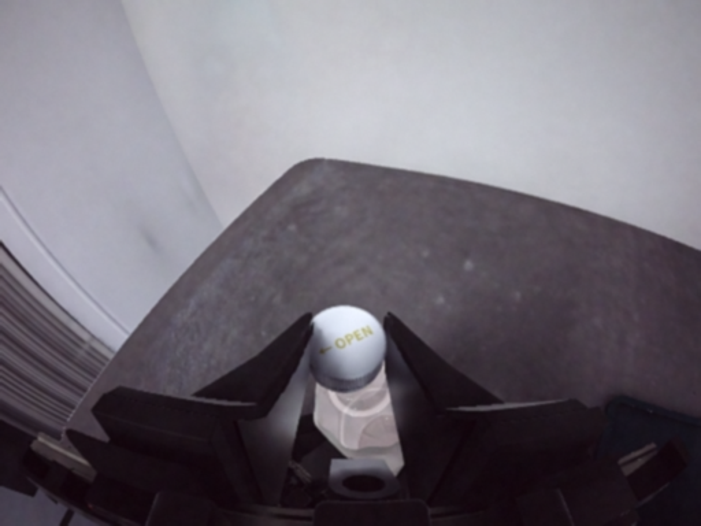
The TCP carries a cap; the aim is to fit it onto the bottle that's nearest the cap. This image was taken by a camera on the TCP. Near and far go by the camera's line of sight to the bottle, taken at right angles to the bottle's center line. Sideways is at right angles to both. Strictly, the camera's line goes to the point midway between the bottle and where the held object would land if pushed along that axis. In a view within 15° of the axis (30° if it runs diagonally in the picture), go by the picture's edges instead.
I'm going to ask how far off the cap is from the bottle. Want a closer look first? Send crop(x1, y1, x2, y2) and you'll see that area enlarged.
crop(280, 280, 420, 420)
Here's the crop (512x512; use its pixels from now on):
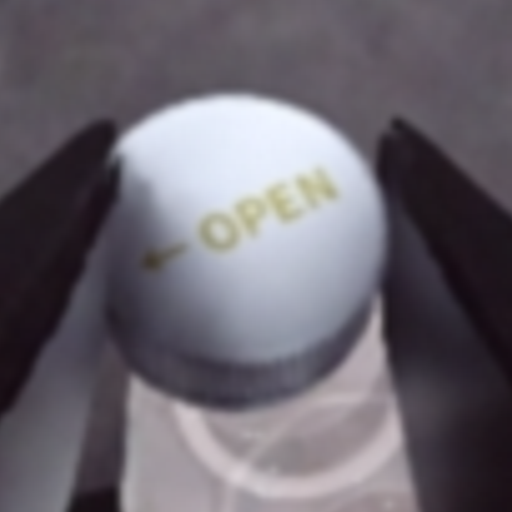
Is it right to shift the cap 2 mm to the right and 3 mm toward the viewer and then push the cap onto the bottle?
Not yet. Tilt the cap's upper end 11° to the left and 7° away from the viewer, pivoting on its lower end. Then make that move, and push it straight on.
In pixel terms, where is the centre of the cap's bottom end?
x=232, y=280
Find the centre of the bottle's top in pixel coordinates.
x=279, y=338
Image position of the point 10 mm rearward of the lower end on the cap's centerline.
x=235, y=242
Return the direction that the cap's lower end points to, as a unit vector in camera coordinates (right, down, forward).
[-0.05, 0.64, 0.77]
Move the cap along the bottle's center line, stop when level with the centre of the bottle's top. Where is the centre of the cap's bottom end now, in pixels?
x=252, y=320
